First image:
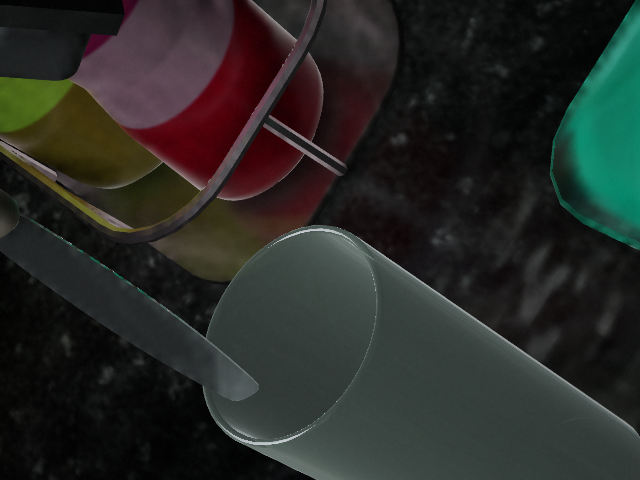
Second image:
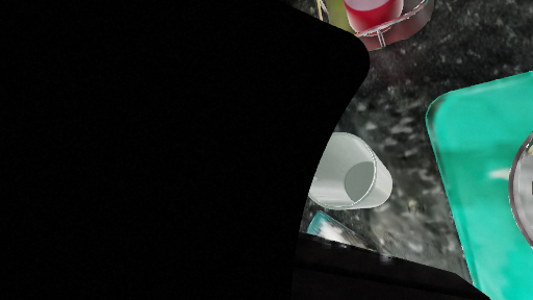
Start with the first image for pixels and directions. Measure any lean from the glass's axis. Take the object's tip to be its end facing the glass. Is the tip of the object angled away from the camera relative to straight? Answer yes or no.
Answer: yes

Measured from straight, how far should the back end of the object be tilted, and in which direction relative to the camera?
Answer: 8.6°, away from the camera

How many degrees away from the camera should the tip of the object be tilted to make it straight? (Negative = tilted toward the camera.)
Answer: -8.6°

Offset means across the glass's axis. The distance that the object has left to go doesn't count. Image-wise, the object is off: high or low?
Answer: Low

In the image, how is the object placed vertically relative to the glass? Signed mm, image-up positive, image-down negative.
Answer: -20.4 mm
